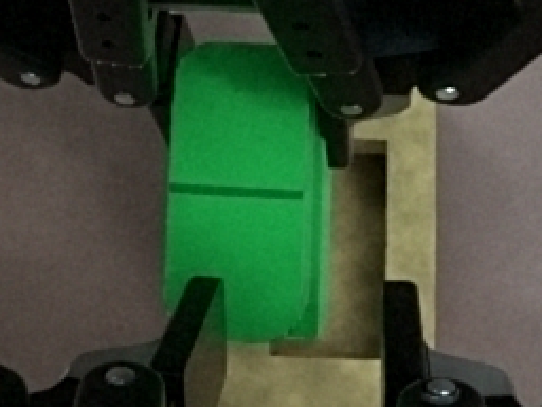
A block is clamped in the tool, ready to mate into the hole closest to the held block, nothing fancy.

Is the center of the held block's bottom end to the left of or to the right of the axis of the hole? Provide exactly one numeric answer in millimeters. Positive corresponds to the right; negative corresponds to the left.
-14.1
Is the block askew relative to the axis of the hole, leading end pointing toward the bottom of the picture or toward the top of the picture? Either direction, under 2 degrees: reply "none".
up
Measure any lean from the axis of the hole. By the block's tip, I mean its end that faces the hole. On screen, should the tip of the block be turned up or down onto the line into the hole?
down
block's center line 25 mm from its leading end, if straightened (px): (256, 182)
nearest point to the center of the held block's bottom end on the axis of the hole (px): (323, 244)
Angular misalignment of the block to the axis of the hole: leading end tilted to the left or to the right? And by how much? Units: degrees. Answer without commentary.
0 degrees
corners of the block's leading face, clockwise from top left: (214, 68), (334, 73), (327, 317), (204, 310)
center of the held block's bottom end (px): (269, 192)
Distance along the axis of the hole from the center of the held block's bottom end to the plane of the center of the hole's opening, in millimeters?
Can't tell exactly when looking along the axis: roughly 21 to 48 mm. A side view would help.
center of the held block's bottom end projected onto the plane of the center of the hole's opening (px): (280, 202)
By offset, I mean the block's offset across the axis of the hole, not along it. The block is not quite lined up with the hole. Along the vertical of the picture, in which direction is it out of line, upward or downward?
Upward
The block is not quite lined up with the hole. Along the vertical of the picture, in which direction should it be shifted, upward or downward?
Downward
